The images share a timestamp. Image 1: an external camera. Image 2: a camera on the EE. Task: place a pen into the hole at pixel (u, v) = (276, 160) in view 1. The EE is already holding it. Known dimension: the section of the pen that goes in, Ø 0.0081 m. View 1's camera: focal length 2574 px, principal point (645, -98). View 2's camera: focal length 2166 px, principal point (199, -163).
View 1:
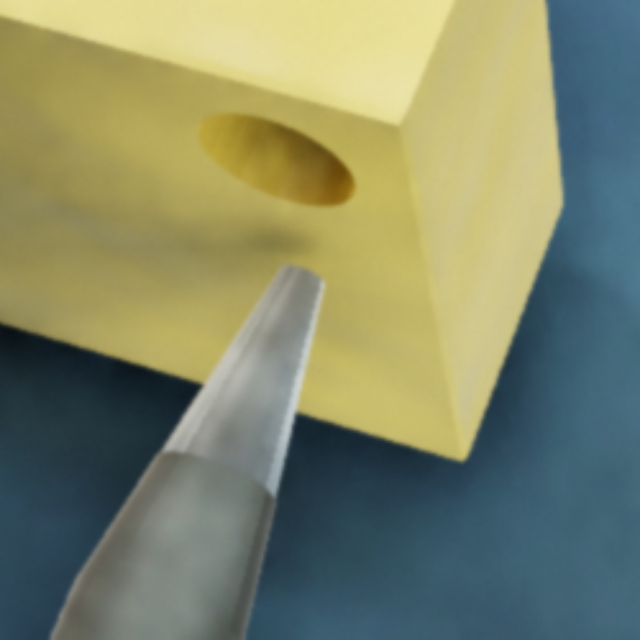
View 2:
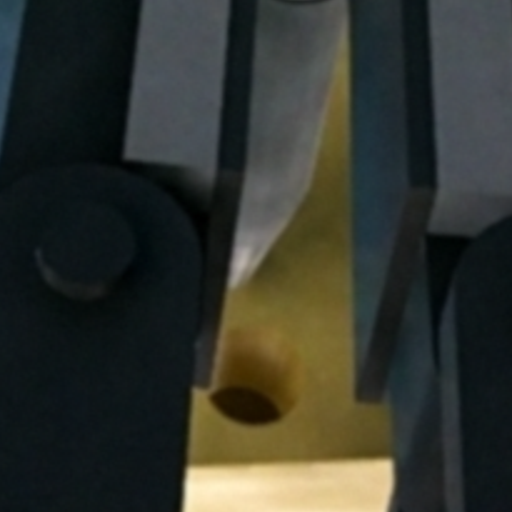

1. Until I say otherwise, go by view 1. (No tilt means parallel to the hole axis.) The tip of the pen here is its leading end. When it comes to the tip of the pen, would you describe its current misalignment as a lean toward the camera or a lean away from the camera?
Toward
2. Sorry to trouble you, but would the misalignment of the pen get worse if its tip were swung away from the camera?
No
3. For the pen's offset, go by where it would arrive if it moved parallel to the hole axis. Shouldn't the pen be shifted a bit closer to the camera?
Yes
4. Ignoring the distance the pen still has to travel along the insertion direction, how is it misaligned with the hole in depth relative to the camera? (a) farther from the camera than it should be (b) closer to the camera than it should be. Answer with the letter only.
a
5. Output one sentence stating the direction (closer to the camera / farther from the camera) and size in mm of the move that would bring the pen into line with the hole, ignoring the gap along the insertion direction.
Move it 8.0 mm closer to the camera.
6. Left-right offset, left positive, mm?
-4.0 mm
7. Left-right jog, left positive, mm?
4.0 mm
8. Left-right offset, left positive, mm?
-4.0 mm
